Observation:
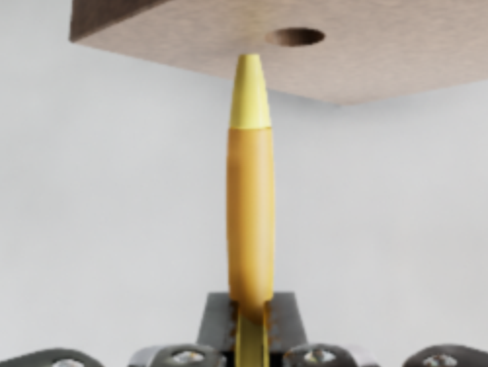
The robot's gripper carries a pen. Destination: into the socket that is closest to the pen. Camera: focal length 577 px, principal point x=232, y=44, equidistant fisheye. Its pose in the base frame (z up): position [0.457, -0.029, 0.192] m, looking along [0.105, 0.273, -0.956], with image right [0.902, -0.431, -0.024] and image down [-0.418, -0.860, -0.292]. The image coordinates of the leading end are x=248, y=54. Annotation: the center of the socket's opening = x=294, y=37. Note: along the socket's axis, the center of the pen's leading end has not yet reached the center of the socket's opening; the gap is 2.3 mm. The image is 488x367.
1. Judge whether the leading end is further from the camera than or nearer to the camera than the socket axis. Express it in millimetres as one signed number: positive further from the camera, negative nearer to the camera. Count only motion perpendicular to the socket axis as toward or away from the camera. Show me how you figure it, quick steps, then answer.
Leading end at x=248, y=54, socket at x=294, y=37
Gap along the axis ≈ 2.3 mm
Pushed straight in, it lands at x=248, y=43
Its miss has a component of 5.4 px further from the camera
Scale that way ≈ 1.41 px/mm
Offset = 5.4 / 1.41 = 3.8 mm
=> 3.8
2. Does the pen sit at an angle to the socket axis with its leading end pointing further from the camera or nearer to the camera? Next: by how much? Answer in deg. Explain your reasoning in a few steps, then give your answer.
If it were straight, the pen would be seen about 74° from end-on
It's seen about 88° from end-on
Its tail end leans 88 - 74 = 14° further from the camera, so its leading end points nearer to the camera
=> 14° nearer
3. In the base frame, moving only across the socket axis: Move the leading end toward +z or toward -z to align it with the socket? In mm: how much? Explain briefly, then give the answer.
Move to the right ≈ 9.7 mm, along [0.90, -0.43, 0.05]
Move further from the camera ≈ -3.8 mm, along [0.04, -0.02, -1.00]
z: 9.7 × 0.05 + -3.8 × -1.0 = 4.3 mm
=> 4.3 mm +z
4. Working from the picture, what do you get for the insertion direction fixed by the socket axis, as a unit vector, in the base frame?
[0.43, 0.90, 0.00]
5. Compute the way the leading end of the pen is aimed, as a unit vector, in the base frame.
[0.41, 0.88, 0.24]
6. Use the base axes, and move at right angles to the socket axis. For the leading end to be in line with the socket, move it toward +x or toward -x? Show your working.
Move to the right ≈ 9.7 mm, along [0.90, -0.43, 0.05]
Move further from the camera ≈ -3.8 mm, along [0.04, -0.02, -1.00]
x: 9.7 × 0.9 + -3.8 × 0.04 = 8.6 mm
=> +x
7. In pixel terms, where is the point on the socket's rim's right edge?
x=325, y=37
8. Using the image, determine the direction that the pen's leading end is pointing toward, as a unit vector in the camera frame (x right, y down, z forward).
[-0.01, -1.00, 0.05]
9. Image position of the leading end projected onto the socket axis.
x=294, y=48
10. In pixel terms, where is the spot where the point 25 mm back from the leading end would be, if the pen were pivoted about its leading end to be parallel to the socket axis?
x=249, y=172
